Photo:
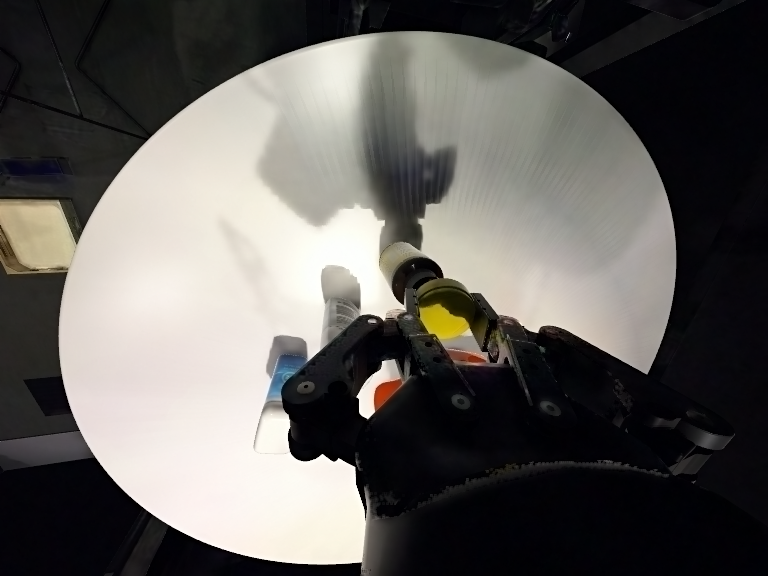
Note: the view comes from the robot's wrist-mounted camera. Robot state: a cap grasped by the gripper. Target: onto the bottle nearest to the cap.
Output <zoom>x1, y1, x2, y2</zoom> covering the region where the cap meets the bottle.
<zoom>390, 230, 500, 340</zoom>
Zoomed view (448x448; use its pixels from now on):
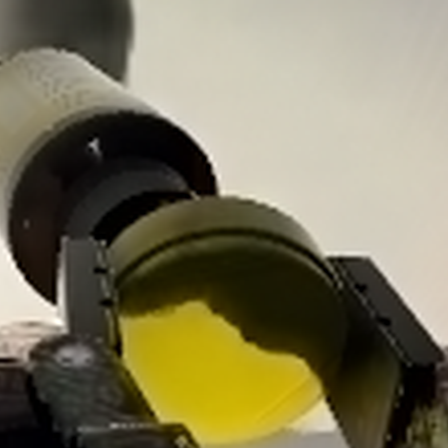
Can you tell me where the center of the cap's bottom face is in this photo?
[207, 299]
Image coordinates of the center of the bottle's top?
[154, 262]
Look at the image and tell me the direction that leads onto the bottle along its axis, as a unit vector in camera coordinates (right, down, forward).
[-0.18, -0.36, 0.92]
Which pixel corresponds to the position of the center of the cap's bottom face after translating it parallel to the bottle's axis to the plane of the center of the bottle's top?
[140, 228]
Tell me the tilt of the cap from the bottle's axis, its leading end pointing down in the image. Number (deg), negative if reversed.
-9.4
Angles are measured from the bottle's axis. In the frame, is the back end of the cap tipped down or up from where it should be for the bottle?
down
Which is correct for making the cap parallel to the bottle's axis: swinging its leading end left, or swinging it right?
left
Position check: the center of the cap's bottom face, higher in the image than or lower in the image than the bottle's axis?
higher
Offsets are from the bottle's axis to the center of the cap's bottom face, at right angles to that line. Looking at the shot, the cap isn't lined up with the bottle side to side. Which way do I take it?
Right
